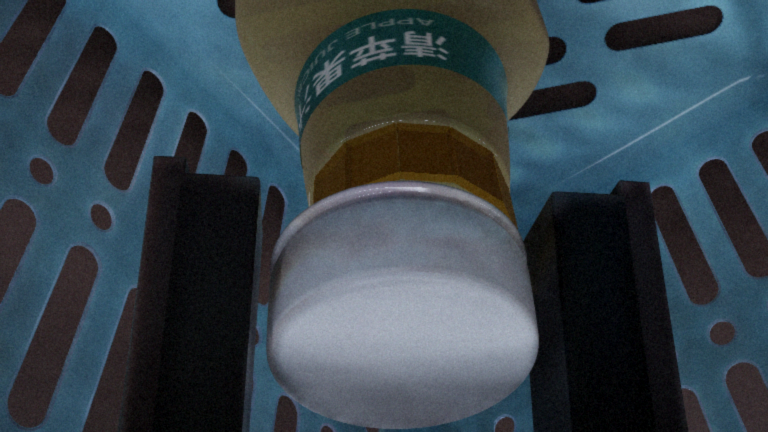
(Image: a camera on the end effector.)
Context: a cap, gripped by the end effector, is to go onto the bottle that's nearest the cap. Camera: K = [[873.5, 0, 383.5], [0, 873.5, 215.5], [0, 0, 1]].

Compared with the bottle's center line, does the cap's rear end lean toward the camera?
No
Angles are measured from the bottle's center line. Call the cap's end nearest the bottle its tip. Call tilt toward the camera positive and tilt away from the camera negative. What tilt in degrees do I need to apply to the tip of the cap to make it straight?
-6°
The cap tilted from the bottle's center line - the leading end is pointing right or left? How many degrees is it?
1° right
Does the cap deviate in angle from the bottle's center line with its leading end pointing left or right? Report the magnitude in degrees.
1° right
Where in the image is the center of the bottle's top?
(413, 254)
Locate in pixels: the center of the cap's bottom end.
(398, 269)
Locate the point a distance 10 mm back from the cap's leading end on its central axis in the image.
(401, 322)
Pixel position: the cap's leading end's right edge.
(526, 261)
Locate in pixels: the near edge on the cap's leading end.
(390, 178)
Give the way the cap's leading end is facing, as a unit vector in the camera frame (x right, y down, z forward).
[-0.03, -0.72, 0.69]
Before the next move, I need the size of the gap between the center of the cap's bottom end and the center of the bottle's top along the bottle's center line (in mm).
3.2
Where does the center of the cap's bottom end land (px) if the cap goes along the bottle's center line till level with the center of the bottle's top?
(397, 255)
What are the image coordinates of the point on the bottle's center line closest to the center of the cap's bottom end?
(415, 269)
